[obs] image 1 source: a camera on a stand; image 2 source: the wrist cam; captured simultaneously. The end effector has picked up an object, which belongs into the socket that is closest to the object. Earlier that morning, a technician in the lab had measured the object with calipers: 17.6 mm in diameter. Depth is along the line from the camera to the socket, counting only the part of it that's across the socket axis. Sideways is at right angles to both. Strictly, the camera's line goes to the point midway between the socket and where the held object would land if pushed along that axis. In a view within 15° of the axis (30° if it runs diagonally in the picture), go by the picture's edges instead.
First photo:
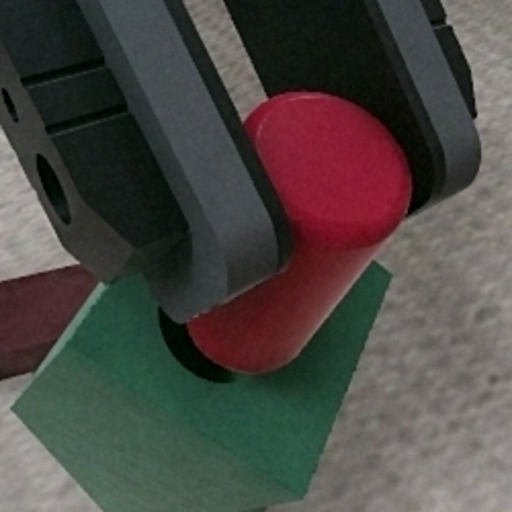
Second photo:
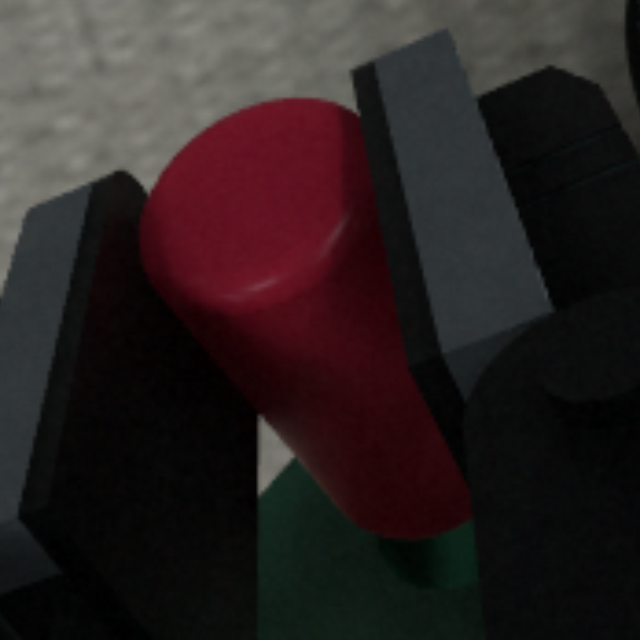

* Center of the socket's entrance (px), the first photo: x=220, y=320
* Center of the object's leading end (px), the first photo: x=245, y=317
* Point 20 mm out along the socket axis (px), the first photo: x=292, y=268
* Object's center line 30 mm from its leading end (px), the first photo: x=315, y=187
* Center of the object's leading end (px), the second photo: x=428, y=453
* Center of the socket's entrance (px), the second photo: x=468, y=496
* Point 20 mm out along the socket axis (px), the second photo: x=339, y=352
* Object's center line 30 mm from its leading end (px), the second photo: x=279, y=233
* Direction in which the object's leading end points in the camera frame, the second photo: [0.38, 0.51, 0.78]
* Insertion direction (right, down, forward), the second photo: [0.55, 0.59, 0.60]
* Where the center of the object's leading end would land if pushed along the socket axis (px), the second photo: x=459, y=487
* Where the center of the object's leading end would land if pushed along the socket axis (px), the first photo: x=229, y=328
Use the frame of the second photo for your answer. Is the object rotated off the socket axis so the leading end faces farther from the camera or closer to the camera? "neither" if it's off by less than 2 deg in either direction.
Farther
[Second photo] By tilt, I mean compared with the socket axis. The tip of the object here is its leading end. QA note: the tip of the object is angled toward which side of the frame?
Left
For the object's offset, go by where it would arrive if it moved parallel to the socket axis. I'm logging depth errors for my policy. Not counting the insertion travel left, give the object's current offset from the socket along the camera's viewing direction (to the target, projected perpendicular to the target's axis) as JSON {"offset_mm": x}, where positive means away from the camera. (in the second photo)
{"offset_mm": 1.7}
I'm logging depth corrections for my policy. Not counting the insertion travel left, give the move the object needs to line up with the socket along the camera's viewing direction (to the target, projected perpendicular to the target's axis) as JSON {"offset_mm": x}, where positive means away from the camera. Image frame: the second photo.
{"offset_mm": -1.7}
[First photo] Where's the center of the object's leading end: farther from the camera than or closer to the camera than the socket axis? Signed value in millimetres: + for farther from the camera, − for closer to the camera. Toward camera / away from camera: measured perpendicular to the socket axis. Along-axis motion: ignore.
0.4
